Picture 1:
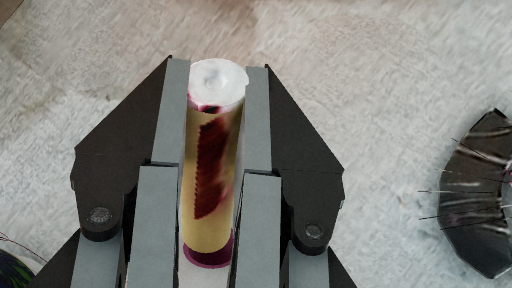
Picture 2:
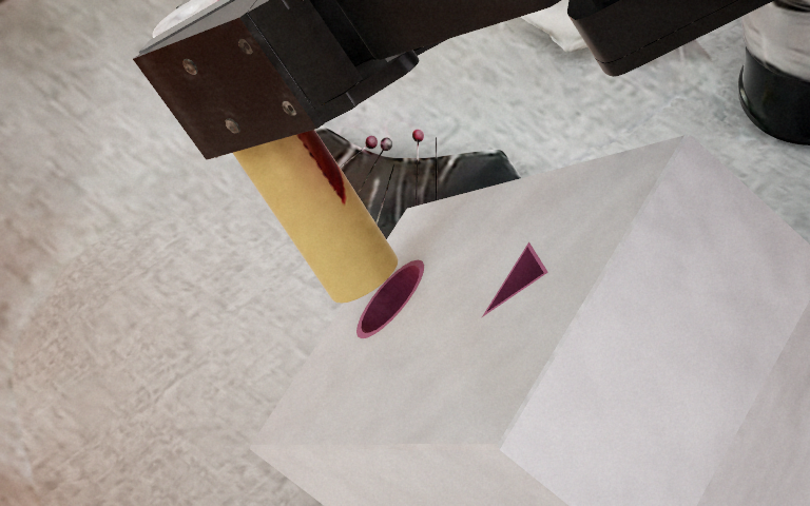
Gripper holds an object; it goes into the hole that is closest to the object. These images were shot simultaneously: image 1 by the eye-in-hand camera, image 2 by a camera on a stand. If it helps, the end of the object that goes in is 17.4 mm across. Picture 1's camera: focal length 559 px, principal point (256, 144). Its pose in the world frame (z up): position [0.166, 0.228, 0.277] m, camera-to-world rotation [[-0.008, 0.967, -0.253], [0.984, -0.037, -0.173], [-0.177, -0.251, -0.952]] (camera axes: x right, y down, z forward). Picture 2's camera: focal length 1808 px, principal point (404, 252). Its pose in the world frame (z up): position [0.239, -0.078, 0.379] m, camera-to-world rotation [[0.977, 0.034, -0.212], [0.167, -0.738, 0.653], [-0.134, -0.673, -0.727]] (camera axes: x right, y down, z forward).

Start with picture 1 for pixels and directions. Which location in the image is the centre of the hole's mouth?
(214, 246)

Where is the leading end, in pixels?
(205, 231)

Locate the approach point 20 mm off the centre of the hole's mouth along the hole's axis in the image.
(212, 202)

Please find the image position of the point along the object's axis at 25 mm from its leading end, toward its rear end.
(208, 189)

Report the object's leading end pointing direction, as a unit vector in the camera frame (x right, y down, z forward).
[-0.10, 0.66, 0.75]

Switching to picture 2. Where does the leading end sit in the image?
(365, 279)

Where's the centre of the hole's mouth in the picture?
(390, 298)

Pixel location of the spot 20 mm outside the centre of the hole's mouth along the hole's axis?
(323, 243)

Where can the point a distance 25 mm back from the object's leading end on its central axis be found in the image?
(305, 189)

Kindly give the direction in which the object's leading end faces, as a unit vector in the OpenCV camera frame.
[0.51, 0.78, 0.37]

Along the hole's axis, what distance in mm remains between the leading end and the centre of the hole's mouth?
8 mm

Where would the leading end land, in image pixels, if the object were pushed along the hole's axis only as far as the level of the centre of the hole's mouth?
(393, 301)

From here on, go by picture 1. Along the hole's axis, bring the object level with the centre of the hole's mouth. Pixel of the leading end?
(206, 249)

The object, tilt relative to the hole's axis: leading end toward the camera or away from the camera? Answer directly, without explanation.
Away

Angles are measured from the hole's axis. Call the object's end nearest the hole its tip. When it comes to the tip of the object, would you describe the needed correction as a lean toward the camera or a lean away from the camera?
Toward

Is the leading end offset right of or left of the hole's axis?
Left

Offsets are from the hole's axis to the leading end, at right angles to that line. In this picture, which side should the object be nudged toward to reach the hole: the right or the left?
It should be nudged toward the right.

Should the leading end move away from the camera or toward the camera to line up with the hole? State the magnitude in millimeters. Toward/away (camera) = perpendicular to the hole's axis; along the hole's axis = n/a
1 mm away

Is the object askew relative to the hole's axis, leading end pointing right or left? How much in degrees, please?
3.7 degrees left

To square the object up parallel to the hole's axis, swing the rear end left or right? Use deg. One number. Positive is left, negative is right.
3.7
